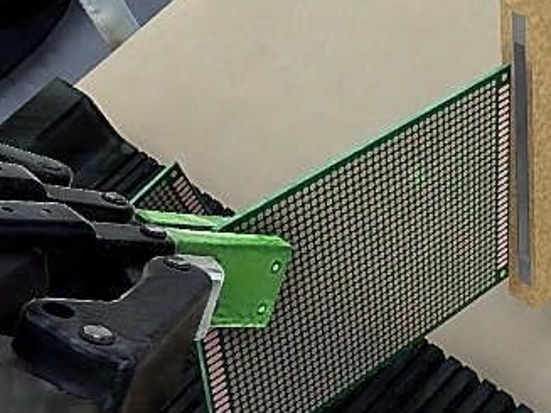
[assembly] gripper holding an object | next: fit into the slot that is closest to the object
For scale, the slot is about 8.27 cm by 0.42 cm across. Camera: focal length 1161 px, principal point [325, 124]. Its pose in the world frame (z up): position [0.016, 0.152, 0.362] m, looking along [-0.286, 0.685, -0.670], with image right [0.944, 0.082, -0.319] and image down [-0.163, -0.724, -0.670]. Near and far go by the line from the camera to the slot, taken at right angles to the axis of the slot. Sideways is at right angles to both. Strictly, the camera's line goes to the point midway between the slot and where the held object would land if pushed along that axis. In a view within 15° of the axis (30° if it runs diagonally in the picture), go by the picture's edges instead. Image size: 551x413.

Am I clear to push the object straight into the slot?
Not yet. Tilt the object's back end 2.7 degrees away from the camera, pivoting on its leading end. Shift the object 1.9 mm up in the image and 3.4 mm towards the camera. Then push it straight in.

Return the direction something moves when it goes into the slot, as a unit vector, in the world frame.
[0.63, 0.72, -0.29]

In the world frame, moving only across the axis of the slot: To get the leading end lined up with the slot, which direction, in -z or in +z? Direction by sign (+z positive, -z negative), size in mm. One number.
3.6

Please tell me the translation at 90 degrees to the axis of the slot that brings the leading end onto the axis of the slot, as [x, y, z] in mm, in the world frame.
[1.4, 0.2, 3.6]

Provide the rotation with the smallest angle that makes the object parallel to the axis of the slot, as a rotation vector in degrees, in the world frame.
[2, -2, -1]

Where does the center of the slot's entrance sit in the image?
[521, 158]

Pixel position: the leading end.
[508, 175]

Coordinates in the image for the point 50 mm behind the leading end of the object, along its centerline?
[396, 247]

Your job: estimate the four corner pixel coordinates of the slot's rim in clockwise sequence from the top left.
[513, 41], [524, 45], [529, 263], [519, 257]

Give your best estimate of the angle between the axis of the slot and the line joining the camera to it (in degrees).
52.2 degrees

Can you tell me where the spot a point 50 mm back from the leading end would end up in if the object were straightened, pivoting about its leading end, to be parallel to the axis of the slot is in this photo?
[393, 252]

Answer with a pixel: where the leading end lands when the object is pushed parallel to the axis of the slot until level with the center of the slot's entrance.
[519, 167]

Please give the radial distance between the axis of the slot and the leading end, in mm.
3.9 mm
